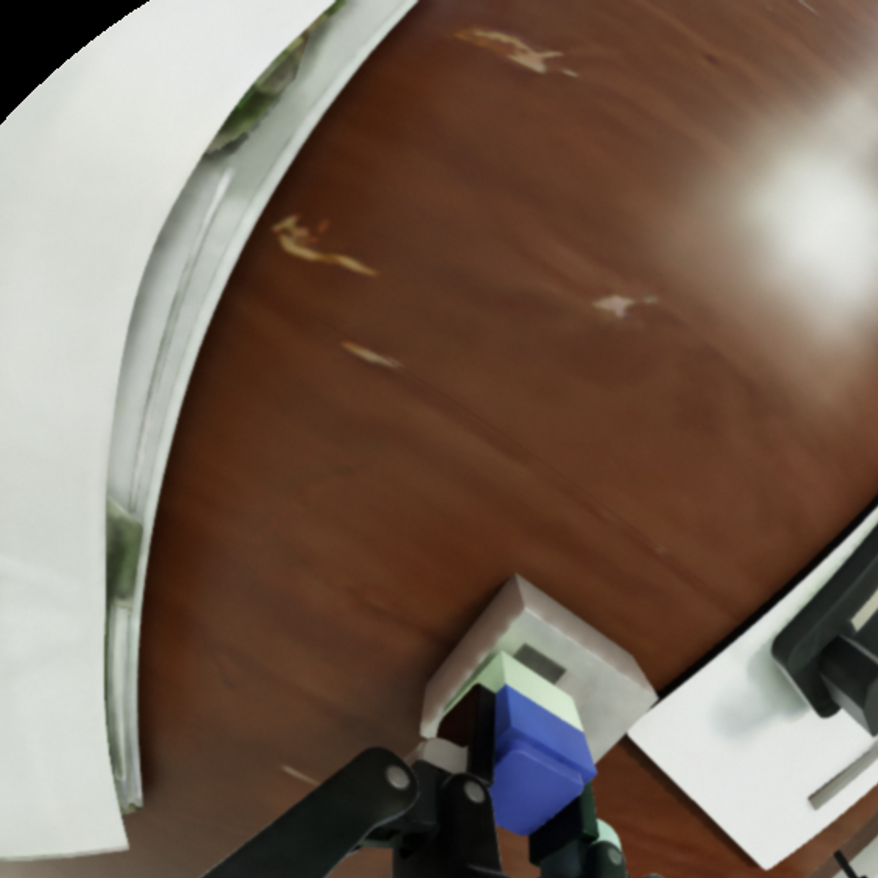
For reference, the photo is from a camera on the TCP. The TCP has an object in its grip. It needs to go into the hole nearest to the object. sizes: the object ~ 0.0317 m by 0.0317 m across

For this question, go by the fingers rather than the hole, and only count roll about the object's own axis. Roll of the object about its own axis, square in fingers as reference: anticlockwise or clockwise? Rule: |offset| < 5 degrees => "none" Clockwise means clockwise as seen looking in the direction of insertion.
none
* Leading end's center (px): x=508, y=705
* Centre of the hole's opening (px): x=532, y=700
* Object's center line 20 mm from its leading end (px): x=513, y=742
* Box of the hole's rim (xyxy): [467, 642, 597, 749]
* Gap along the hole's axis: 0.002 m
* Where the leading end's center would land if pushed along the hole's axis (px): x=507, y=703
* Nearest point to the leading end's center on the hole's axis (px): x=533, y=702
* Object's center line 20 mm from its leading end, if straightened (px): x=513, y=741
